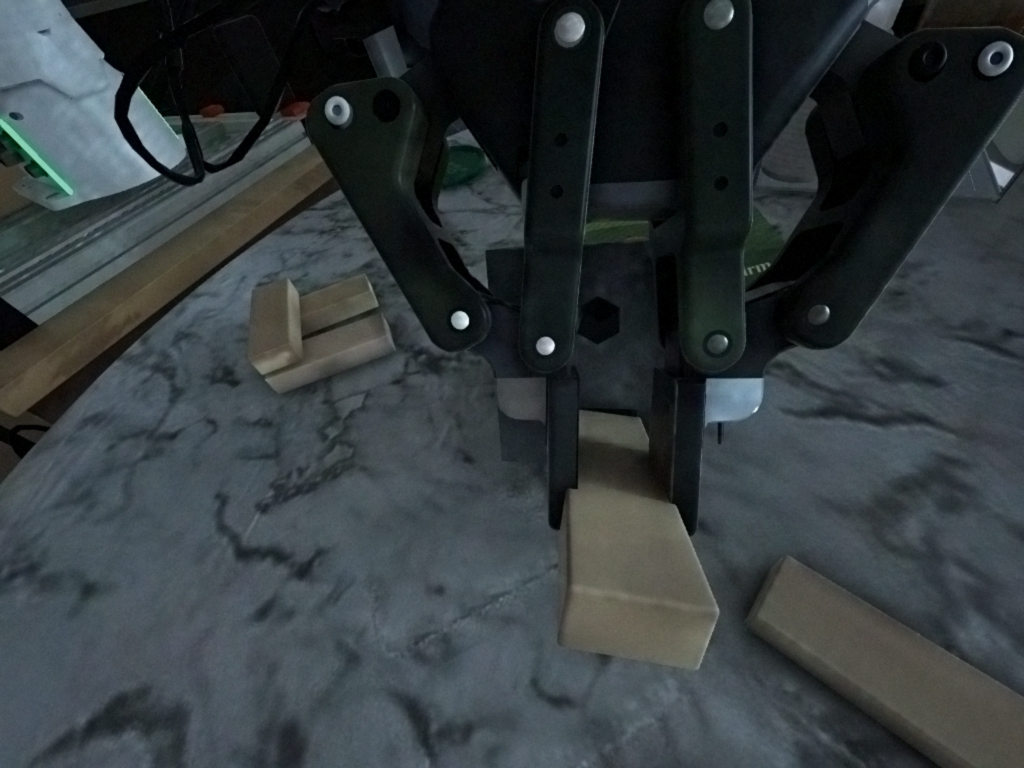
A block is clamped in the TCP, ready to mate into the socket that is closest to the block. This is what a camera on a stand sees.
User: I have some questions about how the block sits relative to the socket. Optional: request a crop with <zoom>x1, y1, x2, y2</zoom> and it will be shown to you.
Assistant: <zoom>420, 350, 800, 730</zoom>
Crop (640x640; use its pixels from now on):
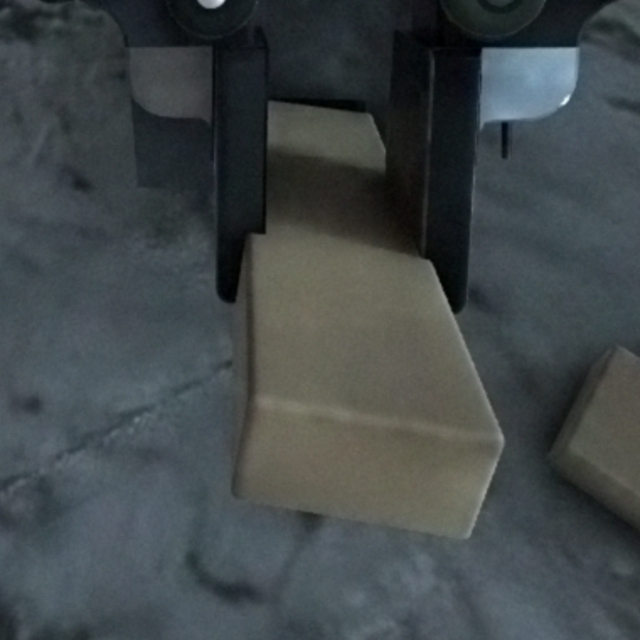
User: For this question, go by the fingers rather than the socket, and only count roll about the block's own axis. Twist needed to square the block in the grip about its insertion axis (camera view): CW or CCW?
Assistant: CCW
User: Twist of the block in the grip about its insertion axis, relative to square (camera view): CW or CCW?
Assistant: CW
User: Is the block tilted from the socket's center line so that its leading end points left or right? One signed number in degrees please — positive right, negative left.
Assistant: -6.4
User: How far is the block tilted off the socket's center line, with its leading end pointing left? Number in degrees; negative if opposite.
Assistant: 6.4
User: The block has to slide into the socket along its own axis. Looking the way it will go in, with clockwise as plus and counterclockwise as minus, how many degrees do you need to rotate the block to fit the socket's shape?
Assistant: -9.2°
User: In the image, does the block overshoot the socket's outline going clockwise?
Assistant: Yes.
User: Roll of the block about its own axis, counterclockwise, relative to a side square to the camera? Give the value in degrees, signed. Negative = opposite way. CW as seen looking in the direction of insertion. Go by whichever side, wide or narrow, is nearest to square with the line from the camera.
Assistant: -18.6
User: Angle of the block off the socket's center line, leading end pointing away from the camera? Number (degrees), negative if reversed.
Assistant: -0.8
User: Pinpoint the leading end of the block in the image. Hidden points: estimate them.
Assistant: (301, 136)
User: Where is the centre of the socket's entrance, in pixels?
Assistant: (298, 133)
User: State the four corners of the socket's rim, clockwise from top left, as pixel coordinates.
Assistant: (233, 96), (366, 100), (363, 170), (235, 163)
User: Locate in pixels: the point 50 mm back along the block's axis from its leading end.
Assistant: (331, 304)
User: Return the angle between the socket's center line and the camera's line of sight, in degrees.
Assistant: 25.3°
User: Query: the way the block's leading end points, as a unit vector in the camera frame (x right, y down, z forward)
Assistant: [0.11, -0.35, 0.93]
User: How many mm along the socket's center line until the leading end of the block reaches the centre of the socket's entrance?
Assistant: 2 mm
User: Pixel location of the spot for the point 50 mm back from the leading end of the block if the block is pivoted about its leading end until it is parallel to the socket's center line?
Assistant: (290, 295)
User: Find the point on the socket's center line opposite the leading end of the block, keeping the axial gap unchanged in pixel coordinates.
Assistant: (298, 136)
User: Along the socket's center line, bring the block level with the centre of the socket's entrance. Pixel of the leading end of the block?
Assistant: (301, 132)
